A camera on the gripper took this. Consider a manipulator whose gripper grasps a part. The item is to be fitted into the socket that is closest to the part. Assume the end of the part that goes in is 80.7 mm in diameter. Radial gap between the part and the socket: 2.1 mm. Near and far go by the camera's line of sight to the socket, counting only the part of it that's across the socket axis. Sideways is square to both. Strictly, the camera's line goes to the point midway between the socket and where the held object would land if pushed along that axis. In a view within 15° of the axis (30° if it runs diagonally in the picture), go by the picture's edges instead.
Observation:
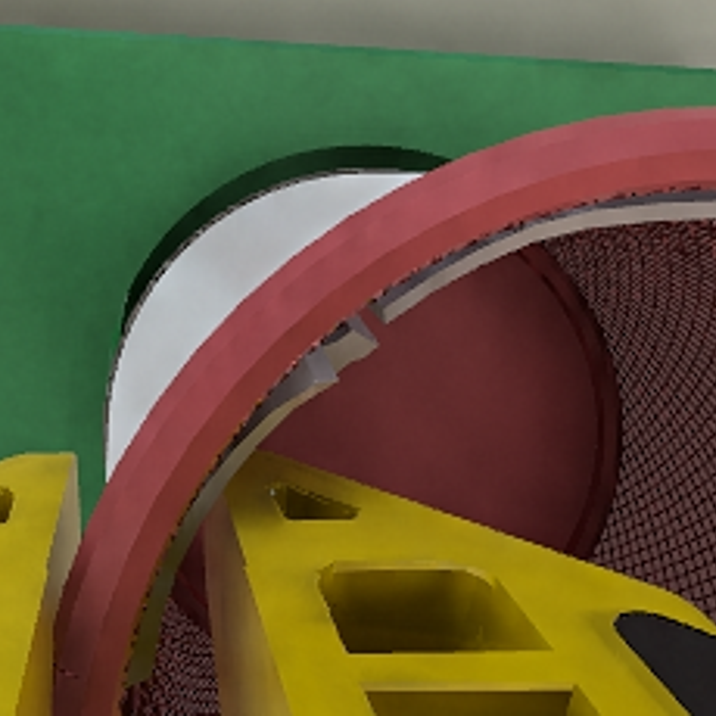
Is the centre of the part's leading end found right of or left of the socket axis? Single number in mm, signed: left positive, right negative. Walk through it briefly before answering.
Leading end at (363, 428), socket at (361, 401)
Gap along the axis ≈ 13.5 mm
Pushed straight in, it lands at (353, 402)
Its miss has a component of 8.4 px left
Scale that way ≈ 6.1 px/mm
Offset = 8.4 / 6.1 = 1.4 mm
Answer: 1.4
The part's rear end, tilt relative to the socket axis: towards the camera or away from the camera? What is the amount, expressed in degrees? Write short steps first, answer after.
Leading end at (363, 428)
30 mm back along its center line: (422, 489)
If it were straight, that would be at (394, 506)
The difference has a component of 5.5 px towards the camera
At about 7.76 px/mm, that's 5.5 / 7.76 = 0.7 mm
Its rear end leans asin(0.7 / 30) = 1° that way, so its leading end points away from the camera
Answer: 1 deg towards
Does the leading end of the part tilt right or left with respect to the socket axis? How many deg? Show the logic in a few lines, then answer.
Leading end at (363, 428)
30 mm back along its center line: (422, 489)
If it were straight, that would be at (394, 506)
The difference has a component of 32.3 px right
At about 7.97 px/mm, that's 32.3 / 7.97 = 4.1 mm
Its rear end leans asin(4.1 / 30) = 8° that way, so its leading end points left
Answer: 8 deg left
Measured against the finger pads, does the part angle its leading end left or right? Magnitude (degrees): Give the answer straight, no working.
2 deg left
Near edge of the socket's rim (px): (263, 164)
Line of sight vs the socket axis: 18 deg
